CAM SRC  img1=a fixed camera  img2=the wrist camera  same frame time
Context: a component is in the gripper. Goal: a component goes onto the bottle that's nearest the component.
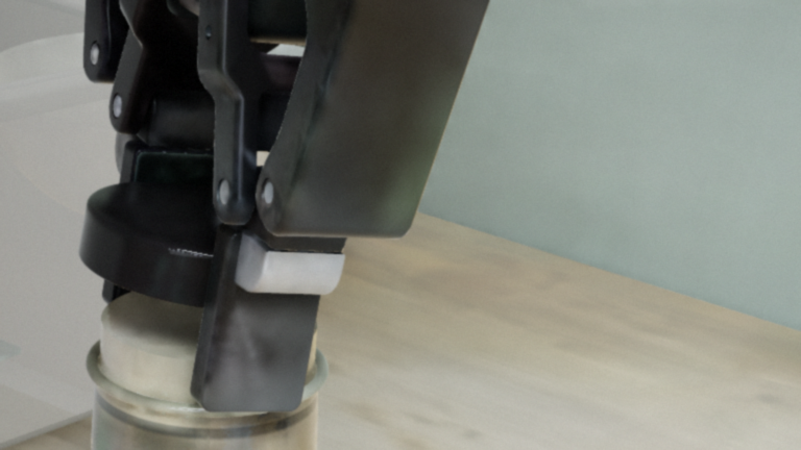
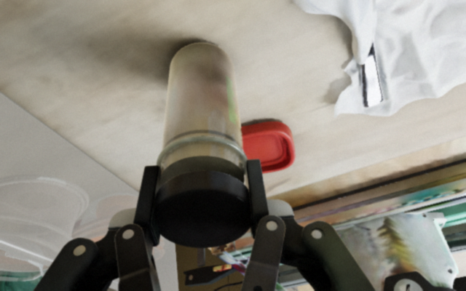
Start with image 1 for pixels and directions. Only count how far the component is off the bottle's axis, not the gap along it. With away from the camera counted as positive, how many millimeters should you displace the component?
1.3 mm

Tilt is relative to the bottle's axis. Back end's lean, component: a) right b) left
a

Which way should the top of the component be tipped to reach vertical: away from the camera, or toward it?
toward

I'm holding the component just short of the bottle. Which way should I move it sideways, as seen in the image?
Right.

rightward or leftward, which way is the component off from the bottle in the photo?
leftward
